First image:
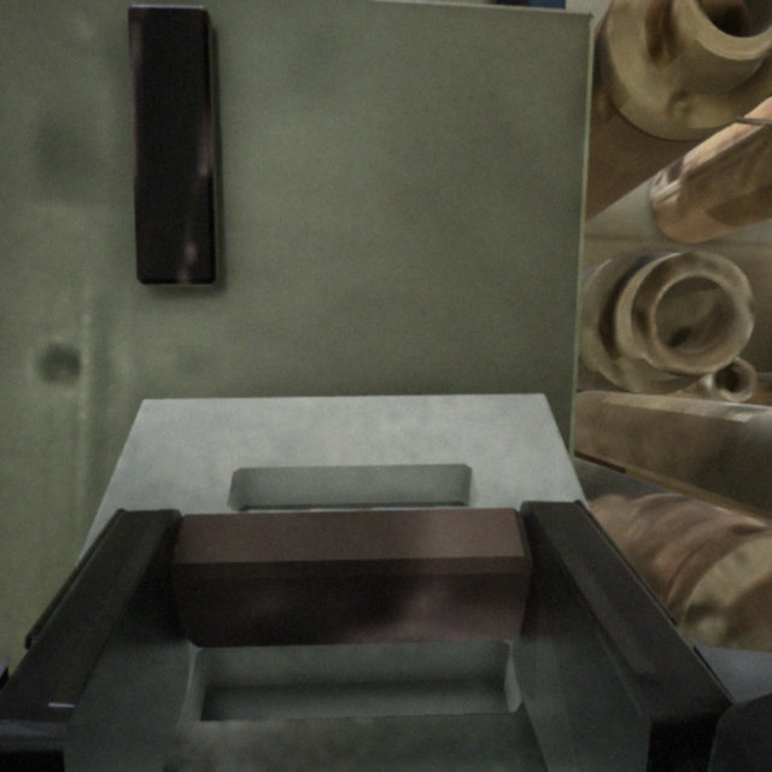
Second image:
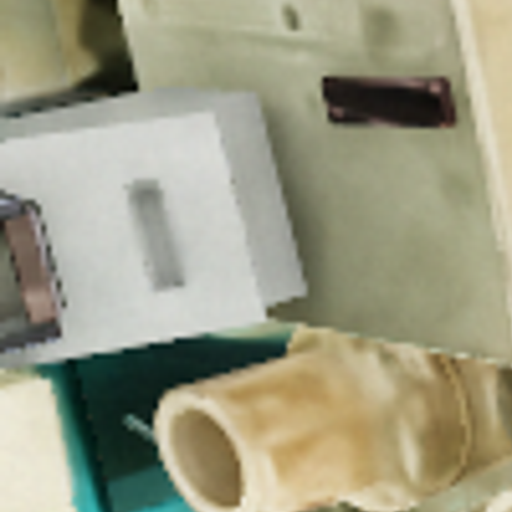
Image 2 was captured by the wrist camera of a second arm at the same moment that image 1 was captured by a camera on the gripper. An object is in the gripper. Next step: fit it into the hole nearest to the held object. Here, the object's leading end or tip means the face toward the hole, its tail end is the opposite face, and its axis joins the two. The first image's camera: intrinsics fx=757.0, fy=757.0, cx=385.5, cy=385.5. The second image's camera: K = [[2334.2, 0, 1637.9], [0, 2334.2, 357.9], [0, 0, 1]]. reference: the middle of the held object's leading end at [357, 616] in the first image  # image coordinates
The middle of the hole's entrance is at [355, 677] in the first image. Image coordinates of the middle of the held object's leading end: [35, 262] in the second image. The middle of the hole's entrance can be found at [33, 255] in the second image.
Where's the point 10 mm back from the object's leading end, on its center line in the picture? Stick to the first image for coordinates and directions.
[355, 560]

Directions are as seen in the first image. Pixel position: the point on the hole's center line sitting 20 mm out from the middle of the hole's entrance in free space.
[352, 562]

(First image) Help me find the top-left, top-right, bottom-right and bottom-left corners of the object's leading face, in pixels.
[198, 588], [513, 581], [526, 645], [185, 654]

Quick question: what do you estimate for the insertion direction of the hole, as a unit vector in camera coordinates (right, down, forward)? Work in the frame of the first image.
[-0.01, 0.84, 0.54]

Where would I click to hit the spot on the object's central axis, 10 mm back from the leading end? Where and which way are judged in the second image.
[31, 268]

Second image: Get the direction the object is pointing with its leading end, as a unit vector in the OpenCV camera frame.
[-0.46, -0.23, 0.86]

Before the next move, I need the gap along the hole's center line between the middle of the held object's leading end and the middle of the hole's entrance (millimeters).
10.7

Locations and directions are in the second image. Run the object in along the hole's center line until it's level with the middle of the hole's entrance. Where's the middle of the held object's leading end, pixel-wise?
[35, 256]

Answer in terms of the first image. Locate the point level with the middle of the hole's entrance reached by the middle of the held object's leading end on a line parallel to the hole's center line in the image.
[357, 674]

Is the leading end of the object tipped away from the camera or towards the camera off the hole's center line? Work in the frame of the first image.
away

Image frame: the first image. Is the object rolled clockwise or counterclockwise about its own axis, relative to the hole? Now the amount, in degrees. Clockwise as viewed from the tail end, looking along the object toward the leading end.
0°

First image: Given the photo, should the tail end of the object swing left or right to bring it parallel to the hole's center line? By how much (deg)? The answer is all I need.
0°

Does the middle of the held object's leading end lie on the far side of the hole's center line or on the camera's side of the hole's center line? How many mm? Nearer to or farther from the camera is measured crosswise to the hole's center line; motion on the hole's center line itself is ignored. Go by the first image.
0.4 mm to the far side

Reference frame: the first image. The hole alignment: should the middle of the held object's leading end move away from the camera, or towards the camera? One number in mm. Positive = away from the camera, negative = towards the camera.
-0.4

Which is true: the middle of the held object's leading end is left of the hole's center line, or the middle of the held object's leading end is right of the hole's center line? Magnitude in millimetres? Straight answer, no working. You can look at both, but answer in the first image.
0.4 mm right

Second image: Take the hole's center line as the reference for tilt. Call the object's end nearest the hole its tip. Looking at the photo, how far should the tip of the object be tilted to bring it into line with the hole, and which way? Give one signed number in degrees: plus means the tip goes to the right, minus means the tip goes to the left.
-5°

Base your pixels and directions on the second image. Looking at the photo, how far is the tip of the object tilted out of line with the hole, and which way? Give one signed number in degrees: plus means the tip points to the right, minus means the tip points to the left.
5°

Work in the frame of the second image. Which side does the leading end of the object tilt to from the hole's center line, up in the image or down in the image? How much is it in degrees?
0°
